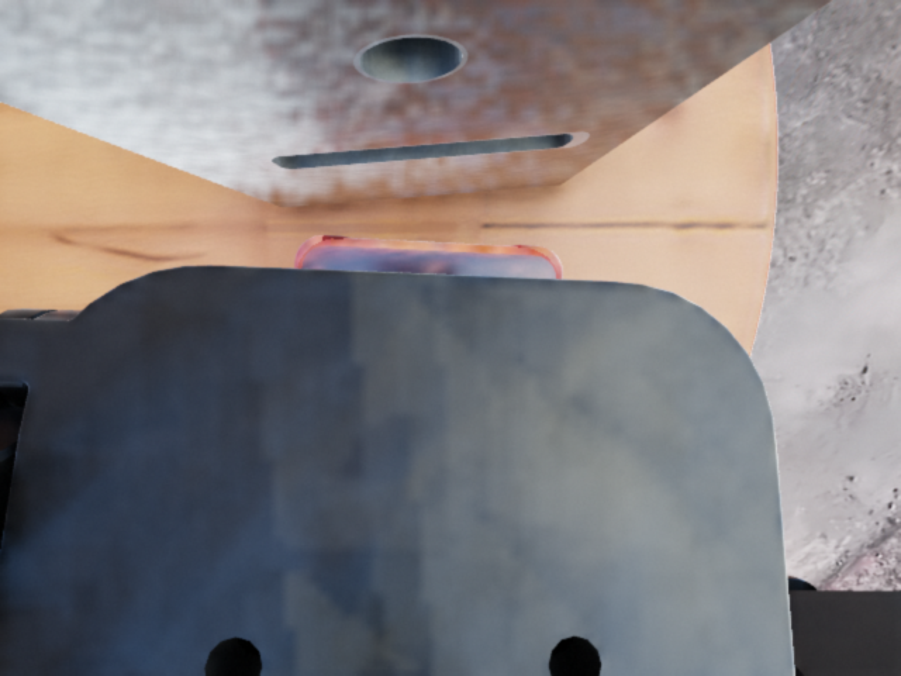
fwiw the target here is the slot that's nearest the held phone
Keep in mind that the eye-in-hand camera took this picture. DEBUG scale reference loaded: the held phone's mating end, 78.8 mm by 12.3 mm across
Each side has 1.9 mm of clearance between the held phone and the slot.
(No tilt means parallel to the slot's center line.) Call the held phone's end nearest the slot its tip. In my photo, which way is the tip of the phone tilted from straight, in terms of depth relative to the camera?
Away from the camera
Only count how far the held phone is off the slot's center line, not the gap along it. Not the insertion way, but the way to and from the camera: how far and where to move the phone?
5.0 mm closer to the camera
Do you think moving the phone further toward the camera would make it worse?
No
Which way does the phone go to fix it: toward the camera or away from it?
Toward the camera, 5.0 mm.
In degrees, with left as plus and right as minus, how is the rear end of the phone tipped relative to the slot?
+7°
